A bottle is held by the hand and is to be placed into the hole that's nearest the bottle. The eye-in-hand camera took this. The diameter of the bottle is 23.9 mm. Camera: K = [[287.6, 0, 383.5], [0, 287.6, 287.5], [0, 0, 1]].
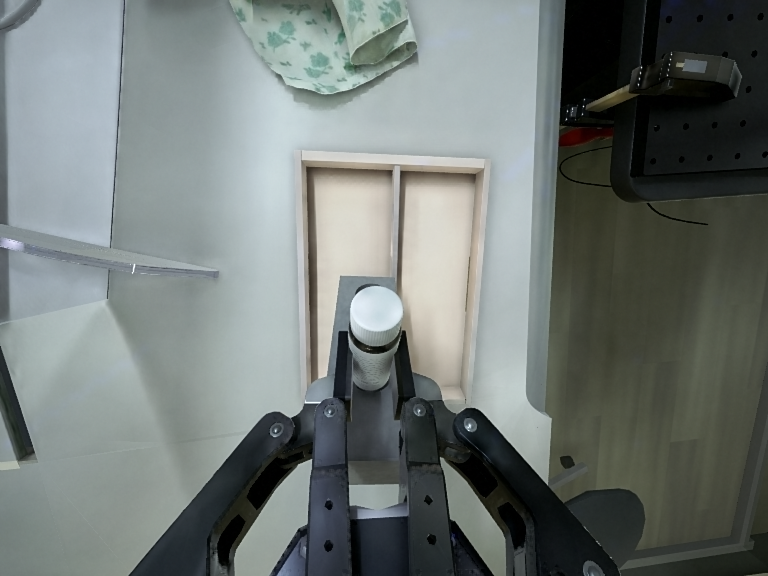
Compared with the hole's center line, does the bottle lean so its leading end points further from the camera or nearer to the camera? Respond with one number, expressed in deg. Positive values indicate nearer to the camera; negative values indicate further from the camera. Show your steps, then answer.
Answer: If it were straight, the bottle would be seen about 31° from end-on
It's seen about 18° from end-on
Its back end leans 31 - 18 = 13° nearer to the camera, so its leading end points further from the camera
So: -13
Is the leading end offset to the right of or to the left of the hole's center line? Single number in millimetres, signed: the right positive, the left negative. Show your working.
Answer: Leading end at (370, 372), hole at (371, 372)
Gap along the axis ≈ 3.7 mm
Pushed straight in, it lands at (370, 375)
Its miss has a component of 0.9 px to the left
Scale that way ≈ 1.6 px/mm
Offset = 0.9 / 1.6 = 0.6 mm
So: -0.6
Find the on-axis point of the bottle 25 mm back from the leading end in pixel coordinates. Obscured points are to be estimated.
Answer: (371, 357)
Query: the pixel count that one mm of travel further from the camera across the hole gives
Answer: 1.4
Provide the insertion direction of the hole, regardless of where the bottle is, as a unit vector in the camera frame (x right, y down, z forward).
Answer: [-0.06, 0.74, 0.67]
